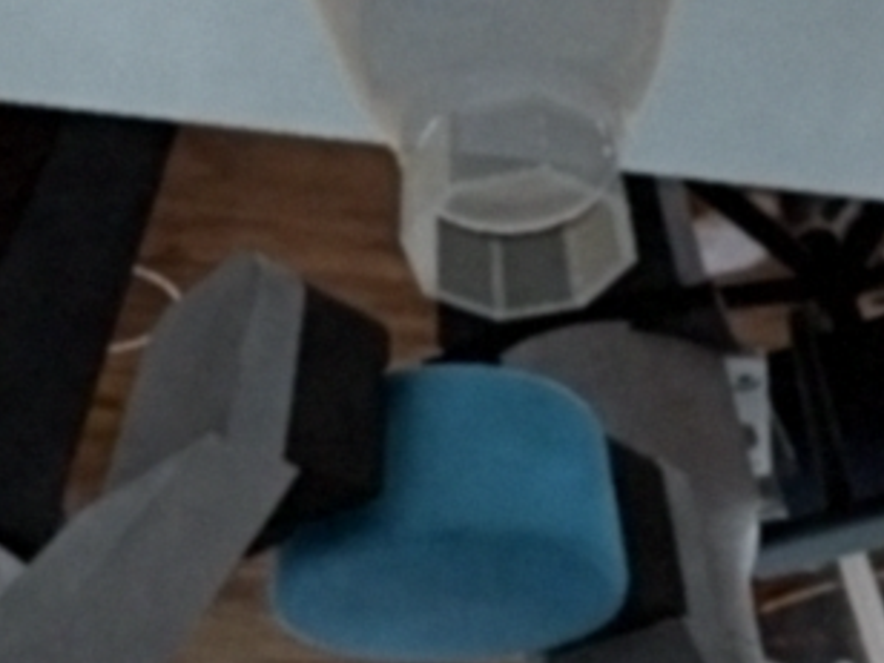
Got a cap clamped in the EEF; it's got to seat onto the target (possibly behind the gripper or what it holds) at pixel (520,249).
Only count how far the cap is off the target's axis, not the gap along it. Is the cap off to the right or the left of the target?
It's off to the left.
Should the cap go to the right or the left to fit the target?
It should go to the right.
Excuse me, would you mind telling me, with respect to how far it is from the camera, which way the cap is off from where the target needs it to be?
Too far from the camera
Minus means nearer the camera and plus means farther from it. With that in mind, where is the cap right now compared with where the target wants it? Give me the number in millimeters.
+8 mm
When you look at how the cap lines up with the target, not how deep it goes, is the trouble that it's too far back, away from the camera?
Yes
